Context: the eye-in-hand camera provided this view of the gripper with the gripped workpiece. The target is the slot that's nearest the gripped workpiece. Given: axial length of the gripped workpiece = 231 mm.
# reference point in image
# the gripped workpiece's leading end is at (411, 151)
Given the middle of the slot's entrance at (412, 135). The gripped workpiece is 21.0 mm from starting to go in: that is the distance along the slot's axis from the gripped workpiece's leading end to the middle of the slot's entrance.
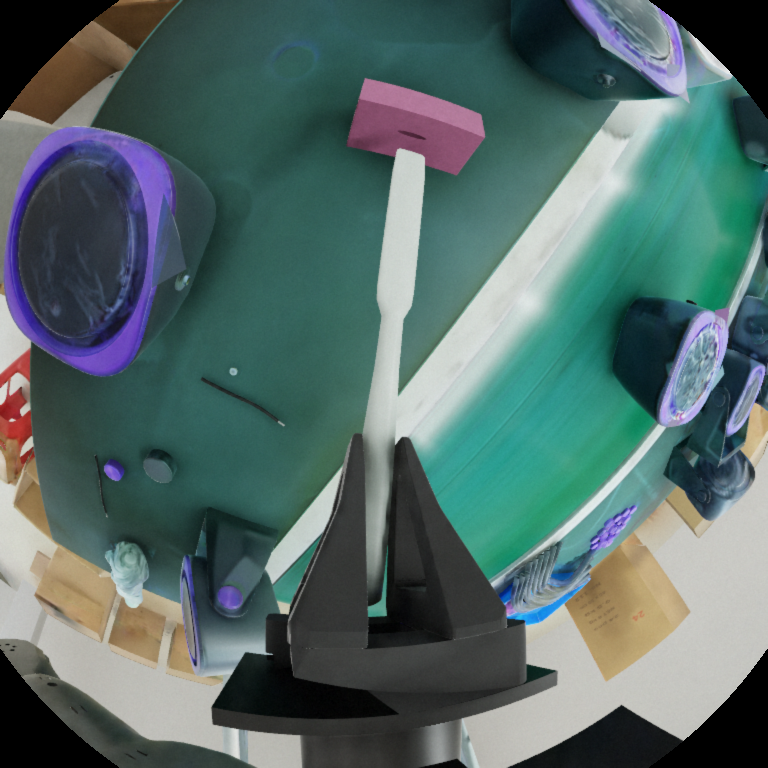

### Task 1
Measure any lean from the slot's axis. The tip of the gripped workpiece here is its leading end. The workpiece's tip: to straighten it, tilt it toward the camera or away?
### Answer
Away, by 2°.

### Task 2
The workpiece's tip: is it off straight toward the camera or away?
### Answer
Toward, by 2°.

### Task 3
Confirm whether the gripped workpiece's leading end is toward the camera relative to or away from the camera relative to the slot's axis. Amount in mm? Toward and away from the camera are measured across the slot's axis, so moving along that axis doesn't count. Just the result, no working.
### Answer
Toward, 3.1 mm

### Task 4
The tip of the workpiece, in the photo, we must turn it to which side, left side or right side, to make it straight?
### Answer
left

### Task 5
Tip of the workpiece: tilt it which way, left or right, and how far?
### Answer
2° to the left

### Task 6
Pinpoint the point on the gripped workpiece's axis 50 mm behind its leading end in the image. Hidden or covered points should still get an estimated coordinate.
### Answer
(404, 217)

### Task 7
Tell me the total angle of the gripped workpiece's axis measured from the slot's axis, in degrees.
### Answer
2°
